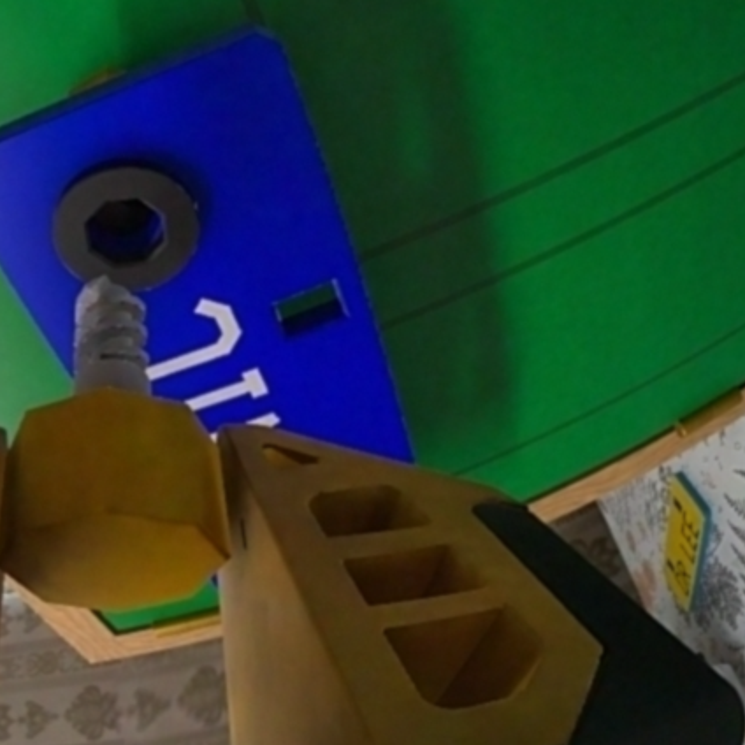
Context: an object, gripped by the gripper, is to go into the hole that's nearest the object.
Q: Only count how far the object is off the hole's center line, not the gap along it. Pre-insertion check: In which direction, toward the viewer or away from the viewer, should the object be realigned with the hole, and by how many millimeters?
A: Toward the viewer, 3 mm
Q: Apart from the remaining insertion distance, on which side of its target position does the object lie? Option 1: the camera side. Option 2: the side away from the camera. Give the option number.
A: 2
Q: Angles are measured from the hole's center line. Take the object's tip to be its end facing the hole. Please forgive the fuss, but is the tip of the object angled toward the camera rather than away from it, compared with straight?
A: Yes
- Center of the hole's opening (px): (126, 233)
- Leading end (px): (110, 297)
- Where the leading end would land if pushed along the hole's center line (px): (110, 250)
